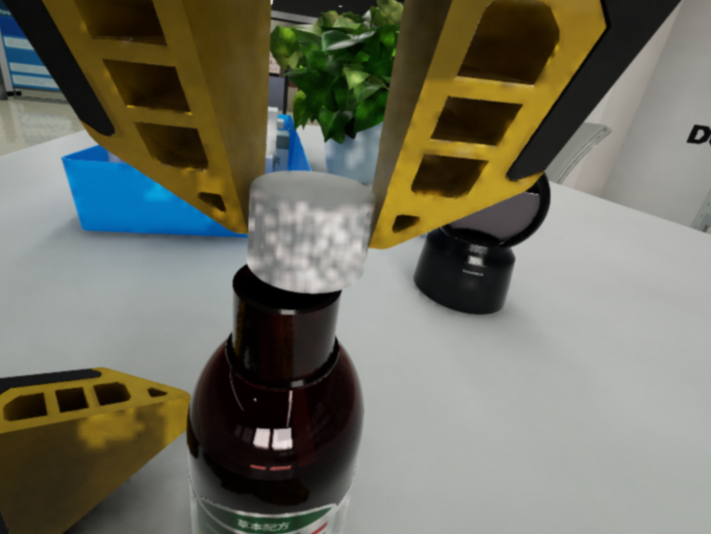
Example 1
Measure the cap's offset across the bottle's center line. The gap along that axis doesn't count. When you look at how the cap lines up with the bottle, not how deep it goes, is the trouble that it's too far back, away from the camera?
Yes

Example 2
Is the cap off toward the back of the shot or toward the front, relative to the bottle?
Toward the back

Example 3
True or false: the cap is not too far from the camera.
False

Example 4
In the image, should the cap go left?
Yes
